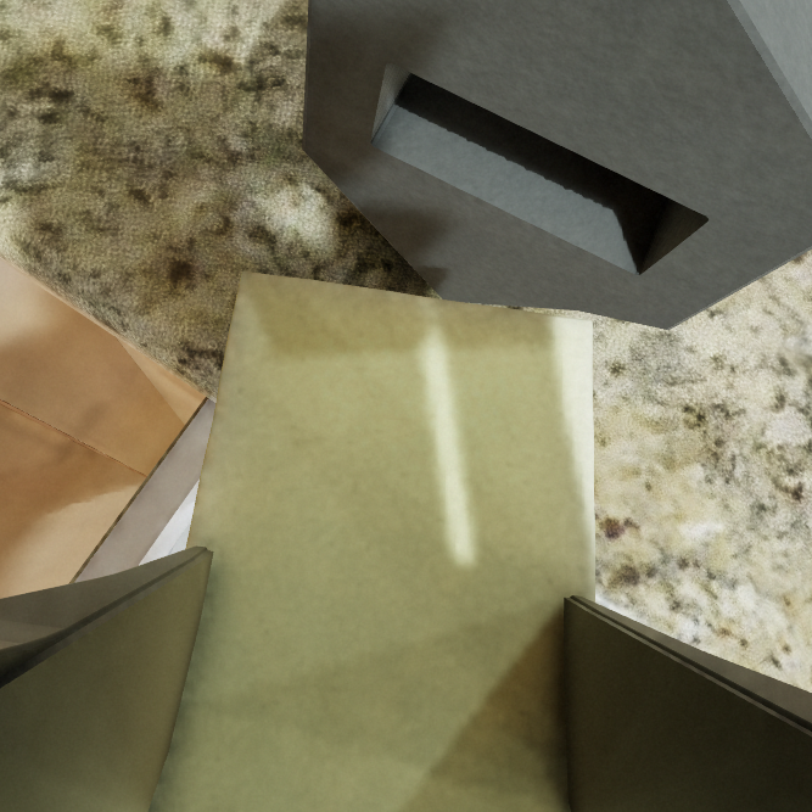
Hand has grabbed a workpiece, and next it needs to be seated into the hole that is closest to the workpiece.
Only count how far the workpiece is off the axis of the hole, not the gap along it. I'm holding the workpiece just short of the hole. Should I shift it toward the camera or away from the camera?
I should shift it toward the camera.
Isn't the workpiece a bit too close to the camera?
No
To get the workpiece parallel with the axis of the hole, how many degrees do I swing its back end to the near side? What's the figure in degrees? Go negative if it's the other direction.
-3
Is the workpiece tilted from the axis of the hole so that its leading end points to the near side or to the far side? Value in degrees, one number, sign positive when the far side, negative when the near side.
3
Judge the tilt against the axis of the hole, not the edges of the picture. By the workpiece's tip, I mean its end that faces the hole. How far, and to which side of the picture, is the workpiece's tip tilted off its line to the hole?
19° to the left
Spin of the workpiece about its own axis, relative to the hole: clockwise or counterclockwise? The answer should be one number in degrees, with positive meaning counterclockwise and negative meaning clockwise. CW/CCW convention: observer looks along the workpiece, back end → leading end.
3
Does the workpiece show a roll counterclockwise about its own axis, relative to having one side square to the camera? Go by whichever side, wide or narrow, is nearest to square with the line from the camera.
no
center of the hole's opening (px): (523, 178)
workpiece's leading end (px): (410, 318)
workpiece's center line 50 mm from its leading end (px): (383, 573)
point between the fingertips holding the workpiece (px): (374, 583)
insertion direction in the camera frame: [0.43, -0.85, 0.30]
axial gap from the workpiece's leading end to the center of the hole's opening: 41.4 mm
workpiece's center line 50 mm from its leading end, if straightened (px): (297, 547)
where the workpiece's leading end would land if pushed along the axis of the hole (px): (486, 165)
